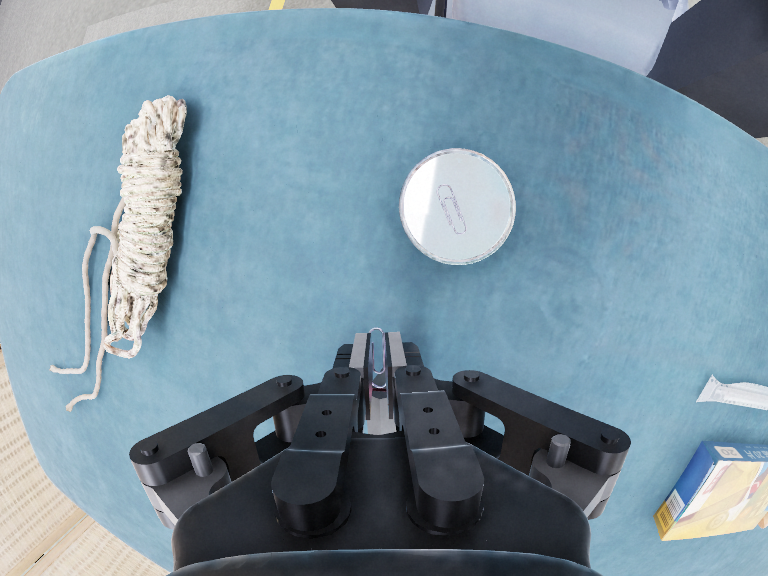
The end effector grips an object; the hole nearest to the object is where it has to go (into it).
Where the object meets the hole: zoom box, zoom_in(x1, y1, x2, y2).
zoom_in(330, 310, 430, 410)
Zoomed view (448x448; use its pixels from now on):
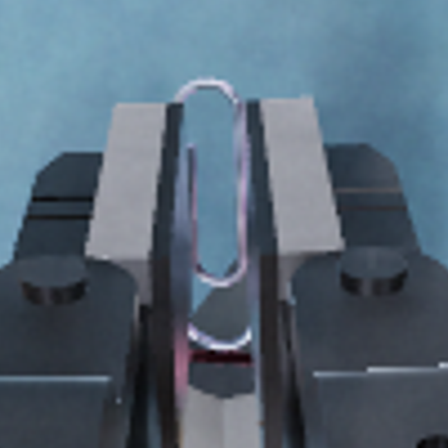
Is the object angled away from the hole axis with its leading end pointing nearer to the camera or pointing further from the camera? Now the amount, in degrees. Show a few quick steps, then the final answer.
Leading end at (221, 350)
20 mm back along its center line: (214, 163)
If it were straight, that would be at (212, 172)
The difference has a component of 10.8 px further from the camera
At about 3.89 px/mm, that's 10.8 / 3.89 = 2.8 mm
Its rear end leans asin(2.8 / 20) = 8° that way, so its leading end points nearer to the camera
Answer: 8 deg nearer
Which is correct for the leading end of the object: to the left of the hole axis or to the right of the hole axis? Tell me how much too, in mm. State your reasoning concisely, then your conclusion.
Leading end at (221, 350), hole at (237, 358)
Gap along the axis ≈ 1.2 mm
Pushed straight in, it lands at (221, 360)
Its miss has a component of 16.1 px to the left
Scale that way ≈ 9.72 px/mm
Offset = 16.1 / 9.72 = 1.7 mm
Answer: 1.7 mm left
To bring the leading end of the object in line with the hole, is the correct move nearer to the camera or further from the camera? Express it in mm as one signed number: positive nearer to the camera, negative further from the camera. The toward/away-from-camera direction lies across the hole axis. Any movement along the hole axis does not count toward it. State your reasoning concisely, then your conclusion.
Leading end at (221, 350), hole at (237, 358)
Gap along the axis ≈ 1.2 mm
Pushed straight in, it lands at (221, 360)
Its miss has a component of 1.2 px nearer to the camera
Scale that way ≈ 4.71 px/mm
Offset = 1.2 / 4.71 = 0.3 mm
Answer: -0.3
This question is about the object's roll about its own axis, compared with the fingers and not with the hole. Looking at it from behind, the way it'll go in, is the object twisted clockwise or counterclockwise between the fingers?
clockwise
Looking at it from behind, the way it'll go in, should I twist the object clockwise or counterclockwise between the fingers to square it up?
counterclockwise
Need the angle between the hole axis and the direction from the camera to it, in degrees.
61
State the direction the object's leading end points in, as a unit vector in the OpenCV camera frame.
[0.03, 1.00, 0.09]
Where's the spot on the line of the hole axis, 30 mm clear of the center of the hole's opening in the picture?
(225, 86)
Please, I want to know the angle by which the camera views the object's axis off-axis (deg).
69
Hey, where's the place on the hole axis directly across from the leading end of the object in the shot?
(237, 348)
